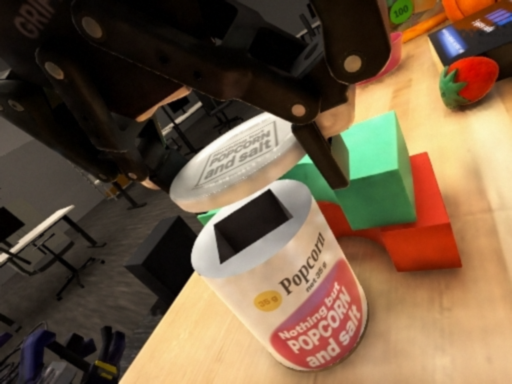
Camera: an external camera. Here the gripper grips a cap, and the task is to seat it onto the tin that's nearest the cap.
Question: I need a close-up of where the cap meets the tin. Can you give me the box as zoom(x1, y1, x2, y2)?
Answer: zoom(120, 74, 430, 384)
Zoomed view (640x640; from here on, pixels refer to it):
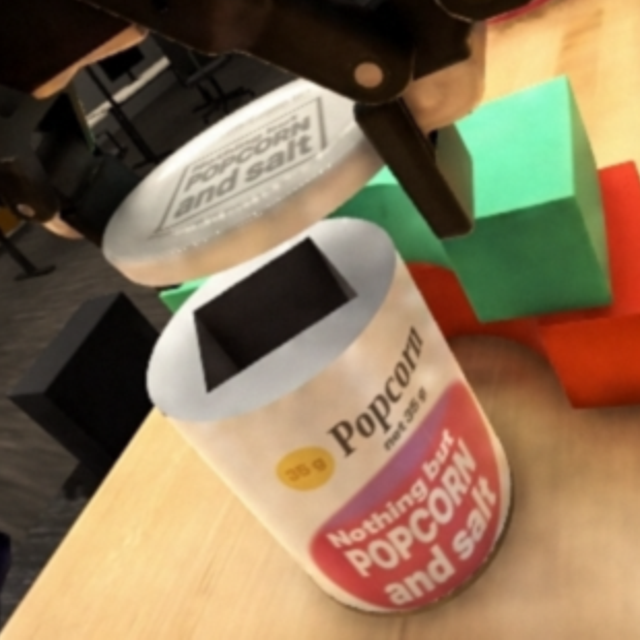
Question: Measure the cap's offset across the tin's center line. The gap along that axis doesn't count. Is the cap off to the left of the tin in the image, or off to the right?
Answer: It's off to the right.
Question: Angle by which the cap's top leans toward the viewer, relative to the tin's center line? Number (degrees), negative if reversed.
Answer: +1
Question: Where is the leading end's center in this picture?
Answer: (260, 173)
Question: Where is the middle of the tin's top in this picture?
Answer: (264, 303)
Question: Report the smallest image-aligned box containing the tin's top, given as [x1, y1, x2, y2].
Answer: [146, 216, 396, 422]
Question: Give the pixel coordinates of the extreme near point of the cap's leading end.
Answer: (312, 227)
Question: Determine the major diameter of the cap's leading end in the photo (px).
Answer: 341
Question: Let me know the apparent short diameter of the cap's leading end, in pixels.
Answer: 114
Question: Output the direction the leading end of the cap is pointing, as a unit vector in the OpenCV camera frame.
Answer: [0.48, 0.76, 0.44]
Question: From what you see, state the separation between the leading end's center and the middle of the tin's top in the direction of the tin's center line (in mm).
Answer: 31
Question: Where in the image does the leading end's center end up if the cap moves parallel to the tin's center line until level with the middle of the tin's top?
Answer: (321, 271)
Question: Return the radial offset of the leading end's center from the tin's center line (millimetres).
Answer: 18
